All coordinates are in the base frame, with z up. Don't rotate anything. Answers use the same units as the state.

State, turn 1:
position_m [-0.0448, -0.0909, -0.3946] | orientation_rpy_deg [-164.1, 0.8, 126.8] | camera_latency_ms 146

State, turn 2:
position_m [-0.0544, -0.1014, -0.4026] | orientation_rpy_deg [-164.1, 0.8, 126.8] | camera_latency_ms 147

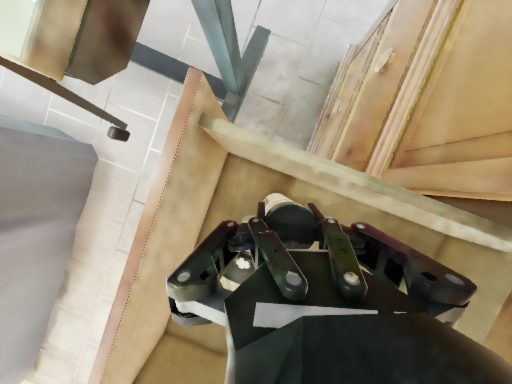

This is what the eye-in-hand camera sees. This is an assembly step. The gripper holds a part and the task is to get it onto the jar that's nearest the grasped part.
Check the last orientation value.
[-164.1, 0.8, 126.8]
